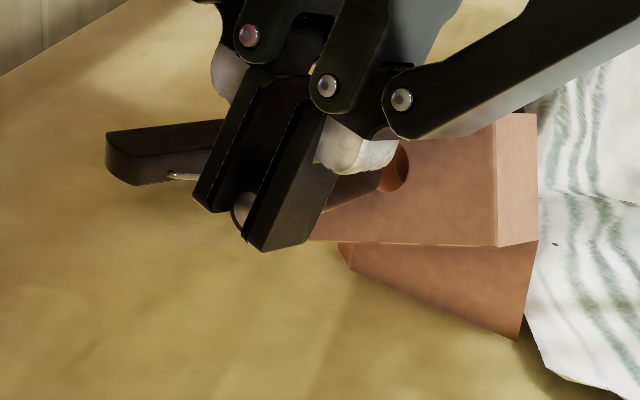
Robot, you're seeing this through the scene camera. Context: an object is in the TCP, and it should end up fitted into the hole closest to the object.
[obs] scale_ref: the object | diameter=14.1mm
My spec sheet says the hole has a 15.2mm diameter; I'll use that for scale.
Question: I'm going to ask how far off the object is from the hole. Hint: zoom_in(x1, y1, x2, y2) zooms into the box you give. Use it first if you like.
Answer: zoom_in(300, 90, 440, 230)
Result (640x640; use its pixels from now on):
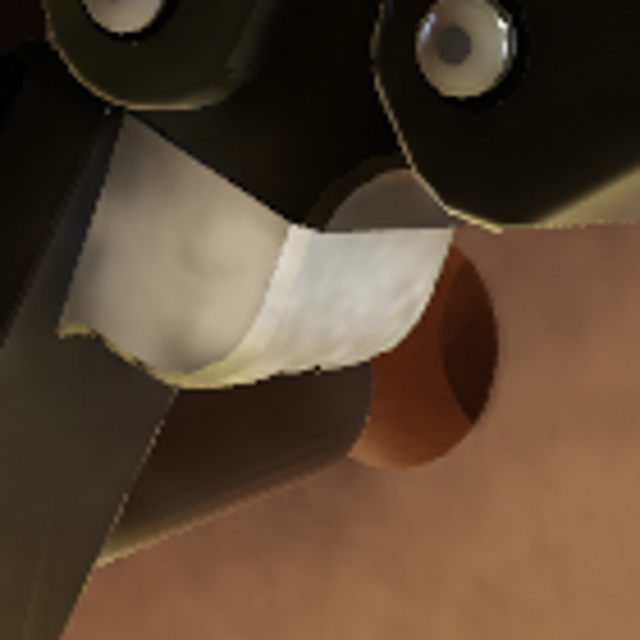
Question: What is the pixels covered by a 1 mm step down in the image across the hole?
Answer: 16.3
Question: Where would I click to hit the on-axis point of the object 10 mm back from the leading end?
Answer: (201, 396)
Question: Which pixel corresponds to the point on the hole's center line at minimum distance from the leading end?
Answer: (384, 345)
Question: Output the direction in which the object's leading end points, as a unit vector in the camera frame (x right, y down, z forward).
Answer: [0.59, -0.23, 0.77]
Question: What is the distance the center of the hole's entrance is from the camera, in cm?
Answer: 28.2 cm
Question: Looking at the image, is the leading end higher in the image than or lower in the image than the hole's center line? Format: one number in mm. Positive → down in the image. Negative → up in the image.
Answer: 0.8
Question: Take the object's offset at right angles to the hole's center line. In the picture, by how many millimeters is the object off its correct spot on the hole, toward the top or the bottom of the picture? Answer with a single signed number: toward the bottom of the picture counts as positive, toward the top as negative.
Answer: +0.8 mm
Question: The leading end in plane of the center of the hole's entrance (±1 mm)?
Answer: yes
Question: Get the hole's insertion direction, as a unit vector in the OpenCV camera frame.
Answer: [0.61, -0.05, 0.79]
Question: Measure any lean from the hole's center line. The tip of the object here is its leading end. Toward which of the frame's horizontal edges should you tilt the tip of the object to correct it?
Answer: Toward the bottom edge
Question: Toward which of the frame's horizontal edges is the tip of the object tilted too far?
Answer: Toward the top edge
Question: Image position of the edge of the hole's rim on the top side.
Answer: (387, 219)
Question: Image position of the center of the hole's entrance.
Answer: (392, 344)
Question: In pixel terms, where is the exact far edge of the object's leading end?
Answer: (205, 365)
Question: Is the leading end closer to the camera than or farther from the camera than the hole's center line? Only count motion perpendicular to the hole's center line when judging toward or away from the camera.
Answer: farther
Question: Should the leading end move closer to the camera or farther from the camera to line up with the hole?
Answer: closer
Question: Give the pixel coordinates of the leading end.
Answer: (293, 361)
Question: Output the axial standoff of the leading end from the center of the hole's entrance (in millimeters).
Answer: 0.8
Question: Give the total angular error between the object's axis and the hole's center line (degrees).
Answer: 10
